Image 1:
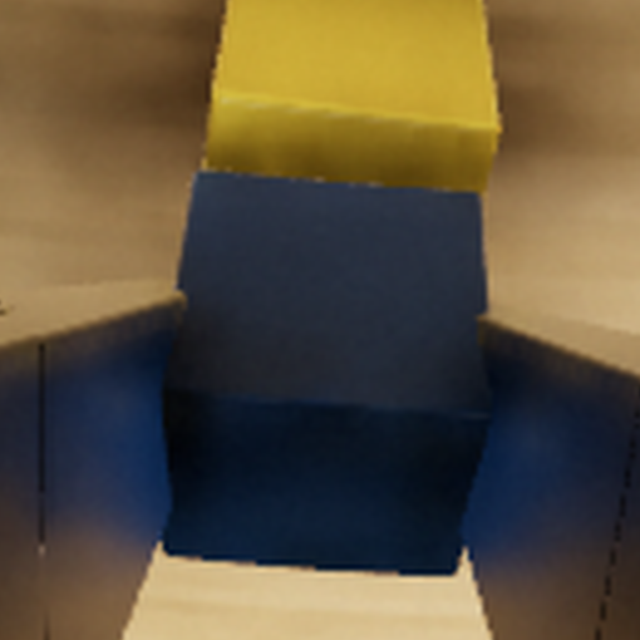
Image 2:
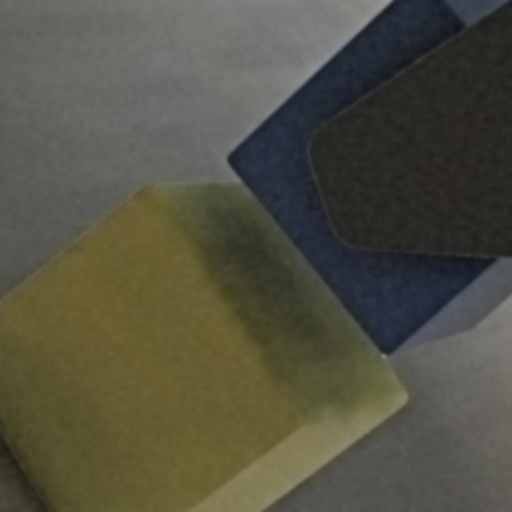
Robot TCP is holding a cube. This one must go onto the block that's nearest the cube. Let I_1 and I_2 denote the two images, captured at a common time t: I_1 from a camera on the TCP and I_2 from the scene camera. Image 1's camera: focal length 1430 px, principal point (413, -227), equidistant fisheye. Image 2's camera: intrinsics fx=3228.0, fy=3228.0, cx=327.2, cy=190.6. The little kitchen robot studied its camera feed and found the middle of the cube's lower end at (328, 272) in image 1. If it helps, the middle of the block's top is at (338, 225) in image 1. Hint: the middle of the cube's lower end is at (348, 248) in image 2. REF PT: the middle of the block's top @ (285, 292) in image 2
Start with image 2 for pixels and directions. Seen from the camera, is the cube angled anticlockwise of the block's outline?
Yes
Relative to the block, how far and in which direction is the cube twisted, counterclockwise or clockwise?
It's twisted 3.3° counterclockwise.
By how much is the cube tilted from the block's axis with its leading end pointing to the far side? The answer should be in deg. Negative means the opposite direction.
-1.1
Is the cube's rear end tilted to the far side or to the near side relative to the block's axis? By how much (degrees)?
1.1° to the far side
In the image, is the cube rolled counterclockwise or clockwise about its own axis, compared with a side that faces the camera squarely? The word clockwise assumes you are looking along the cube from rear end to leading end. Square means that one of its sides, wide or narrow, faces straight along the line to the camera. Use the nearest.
clockwise
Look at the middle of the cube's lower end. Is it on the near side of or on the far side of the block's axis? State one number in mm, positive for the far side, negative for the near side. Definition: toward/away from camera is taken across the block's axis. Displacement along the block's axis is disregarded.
0.7
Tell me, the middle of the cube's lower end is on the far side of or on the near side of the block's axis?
far side
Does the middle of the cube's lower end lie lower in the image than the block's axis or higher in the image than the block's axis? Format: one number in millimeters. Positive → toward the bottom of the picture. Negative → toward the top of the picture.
0.4
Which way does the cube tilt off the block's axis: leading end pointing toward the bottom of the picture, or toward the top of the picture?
down
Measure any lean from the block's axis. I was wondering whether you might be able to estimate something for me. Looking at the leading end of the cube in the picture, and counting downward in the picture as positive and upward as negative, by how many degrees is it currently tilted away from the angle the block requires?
+4.3°
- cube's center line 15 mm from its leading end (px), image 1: (322, 394)
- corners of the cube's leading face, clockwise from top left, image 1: (193, 164), (483, 188), (449, 364), (190, 344)
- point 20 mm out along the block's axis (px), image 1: (334, 368)
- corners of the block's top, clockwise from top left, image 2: (146, 178), (266, 175), (415, 399), (306, 421)
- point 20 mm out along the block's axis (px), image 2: (443, 170)
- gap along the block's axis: 7.6 mm
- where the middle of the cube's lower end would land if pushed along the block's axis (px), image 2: (290, 294)
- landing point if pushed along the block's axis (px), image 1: (330, 222)
